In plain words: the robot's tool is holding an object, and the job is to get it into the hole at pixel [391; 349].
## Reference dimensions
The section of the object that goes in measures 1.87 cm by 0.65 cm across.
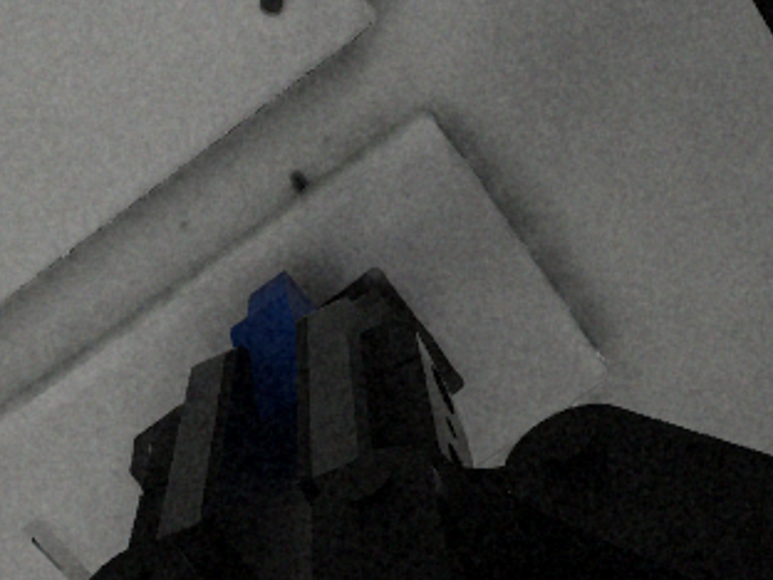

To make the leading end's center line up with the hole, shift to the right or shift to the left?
Right
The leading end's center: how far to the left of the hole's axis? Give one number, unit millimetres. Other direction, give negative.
11.8
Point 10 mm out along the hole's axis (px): (397, 378)
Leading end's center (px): (306, 328)
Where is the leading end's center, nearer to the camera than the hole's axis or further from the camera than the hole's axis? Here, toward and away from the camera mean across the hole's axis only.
Nearer
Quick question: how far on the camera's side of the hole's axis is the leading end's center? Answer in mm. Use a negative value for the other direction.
6.5
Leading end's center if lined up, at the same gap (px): (393, 358)
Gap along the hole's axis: 3.1 mm
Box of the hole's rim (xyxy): [332, 286, 448, 410]
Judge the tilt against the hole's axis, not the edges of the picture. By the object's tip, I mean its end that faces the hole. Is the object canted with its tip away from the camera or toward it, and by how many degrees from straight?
Tip toward the camera, 6°
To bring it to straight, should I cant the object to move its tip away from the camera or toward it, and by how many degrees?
Tip away from the camera, 6°
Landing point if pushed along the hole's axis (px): (306, 320)
